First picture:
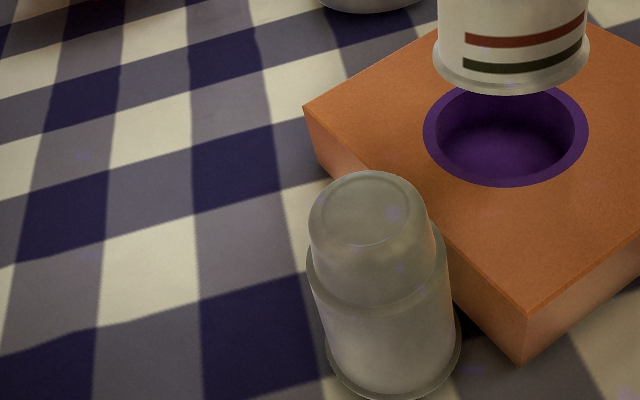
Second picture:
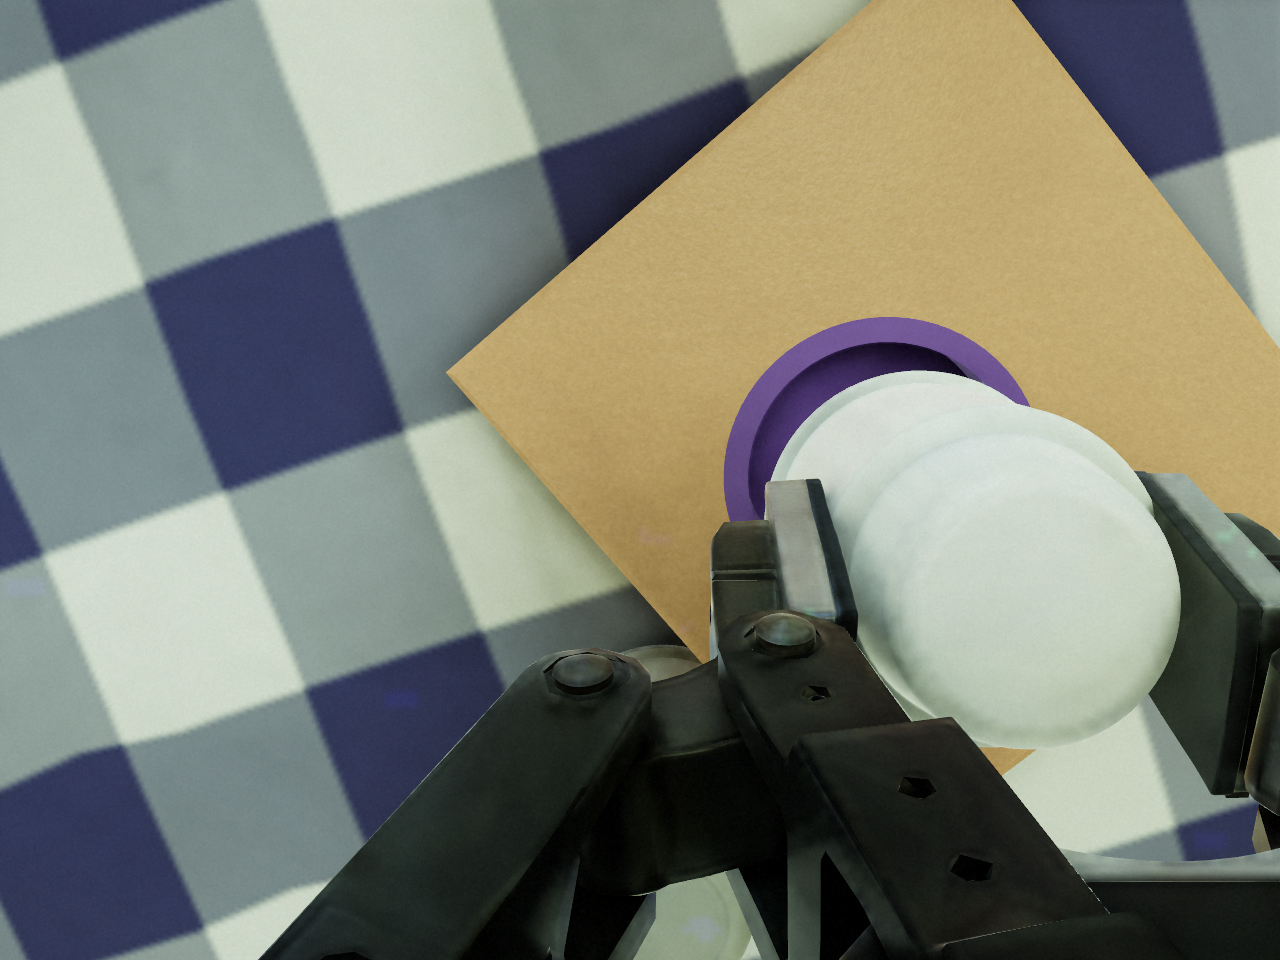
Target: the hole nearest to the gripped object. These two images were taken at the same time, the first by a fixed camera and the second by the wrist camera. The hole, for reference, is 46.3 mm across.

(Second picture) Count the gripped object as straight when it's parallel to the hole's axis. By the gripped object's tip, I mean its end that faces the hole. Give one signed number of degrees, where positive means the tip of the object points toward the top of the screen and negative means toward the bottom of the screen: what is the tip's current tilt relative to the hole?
-6

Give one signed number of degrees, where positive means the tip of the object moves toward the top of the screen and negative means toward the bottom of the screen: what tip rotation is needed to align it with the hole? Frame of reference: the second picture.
6
